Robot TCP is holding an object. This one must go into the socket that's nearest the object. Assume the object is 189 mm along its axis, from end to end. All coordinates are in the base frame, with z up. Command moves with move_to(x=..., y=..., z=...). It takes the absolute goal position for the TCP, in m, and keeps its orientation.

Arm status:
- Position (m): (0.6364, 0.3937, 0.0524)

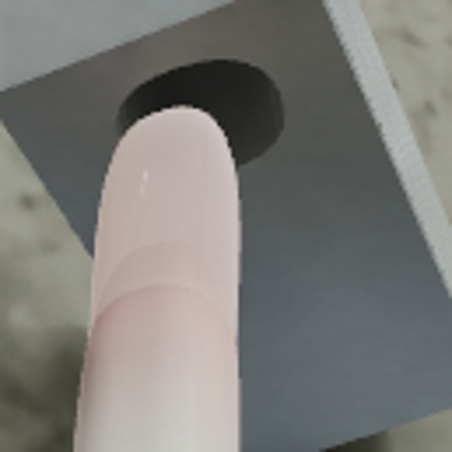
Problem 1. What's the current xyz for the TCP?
(0.6364, 0.3937, 0.0524)
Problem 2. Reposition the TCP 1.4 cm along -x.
move_to(x=0.6224, y=0.3937, z=0.0524)
